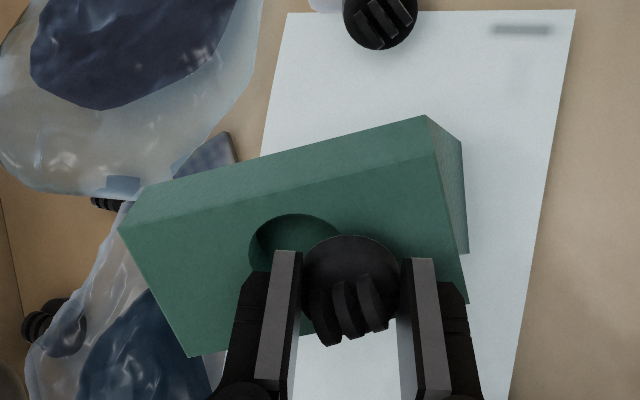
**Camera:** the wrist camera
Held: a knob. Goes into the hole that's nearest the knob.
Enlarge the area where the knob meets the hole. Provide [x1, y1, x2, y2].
[180, 20, 560, 400]
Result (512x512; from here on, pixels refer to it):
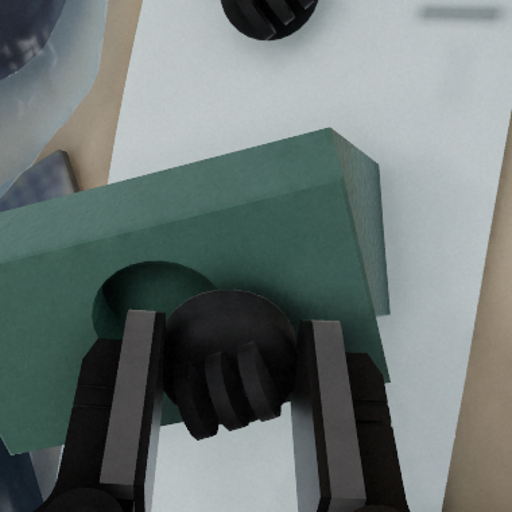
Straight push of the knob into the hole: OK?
No. Move the knob 13.9 mm left and 1.5 mm toward the camera. Then guide it straight in.
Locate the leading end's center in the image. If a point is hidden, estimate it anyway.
(227,344)
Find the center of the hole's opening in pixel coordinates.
(160,319)
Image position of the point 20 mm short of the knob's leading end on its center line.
(227,414)
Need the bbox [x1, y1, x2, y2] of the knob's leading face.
[160, 287, 296, 396]
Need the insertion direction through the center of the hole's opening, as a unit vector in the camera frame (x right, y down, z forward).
[0.06, -0.49, 0.87]
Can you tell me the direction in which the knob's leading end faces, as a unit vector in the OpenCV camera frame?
[0.05, -0.50, 0.87]
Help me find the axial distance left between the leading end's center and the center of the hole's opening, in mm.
4.1 mm
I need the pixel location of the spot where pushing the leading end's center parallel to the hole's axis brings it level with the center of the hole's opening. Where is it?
(228,332)
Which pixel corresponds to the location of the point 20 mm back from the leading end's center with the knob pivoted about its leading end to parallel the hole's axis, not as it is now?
(226,413)
